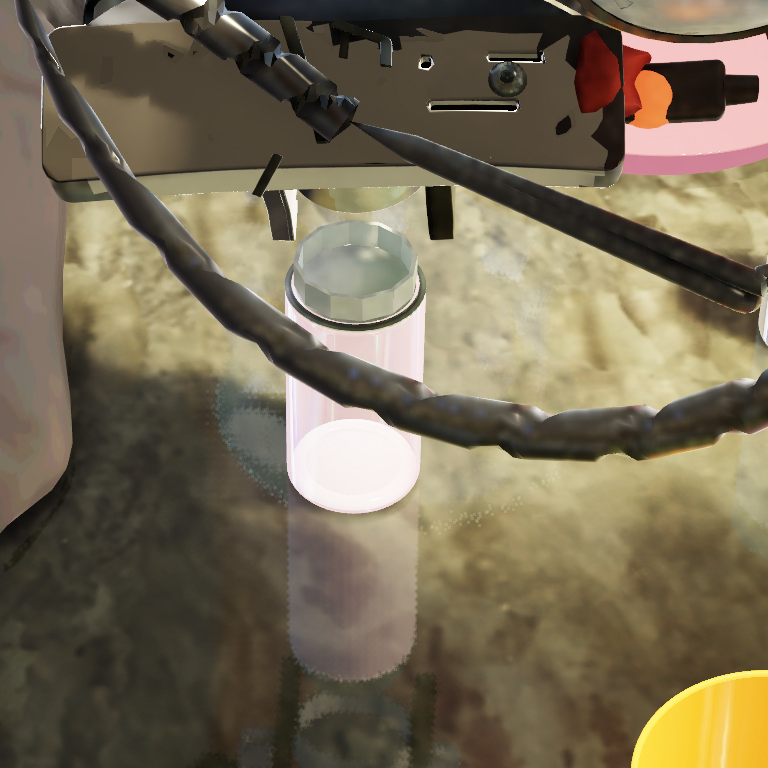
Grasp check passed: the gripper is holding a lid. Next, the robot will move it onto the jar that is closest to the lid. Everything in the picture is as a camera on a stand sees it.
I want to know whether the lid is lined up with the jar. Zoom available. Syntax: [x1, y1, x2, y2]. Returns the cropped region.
[220, 20, 520, 320]
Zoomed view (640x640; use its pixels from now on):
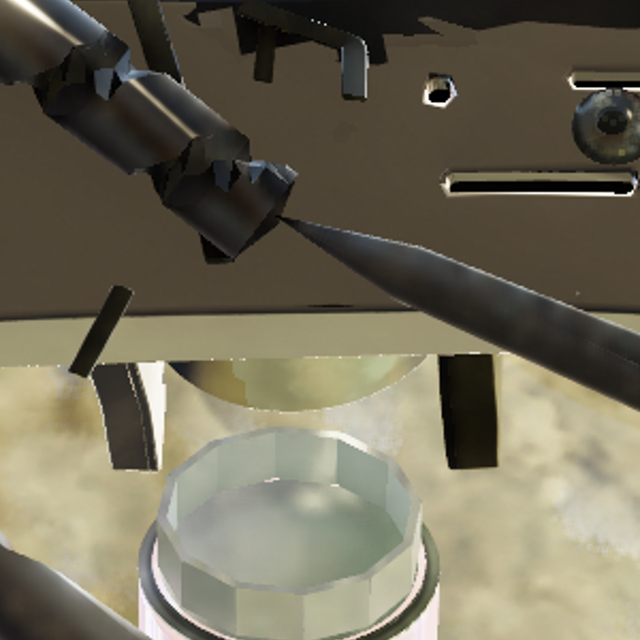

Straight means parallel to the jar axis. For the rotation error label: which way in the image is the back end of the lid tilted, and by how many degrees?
Left, 4.9°

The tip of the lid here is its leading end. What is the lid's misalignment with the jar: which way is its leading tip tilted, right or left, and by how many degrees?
Right, 4.9 degrees

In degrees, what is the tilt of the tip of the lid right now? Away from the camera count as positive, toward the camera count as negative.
+10.2°

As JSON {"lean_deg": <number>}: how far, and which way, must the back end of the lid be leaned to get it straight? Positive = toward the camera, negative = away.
{"lean_deg": -10.2}

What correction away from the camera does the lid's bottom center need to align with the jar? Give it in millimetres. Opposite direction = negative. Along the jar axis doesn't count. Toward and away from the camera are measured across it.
-2.0
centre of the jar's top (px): (289, 508)
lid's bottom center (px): (300, 294)
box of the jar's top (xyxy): [158, 426, 421, 593]
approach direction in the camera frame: [-0.01, 0.74, 0.67]
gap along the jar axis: 36.6 mm
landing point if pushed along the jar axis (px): (298, 499)
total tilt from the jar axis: 11.3 degrees
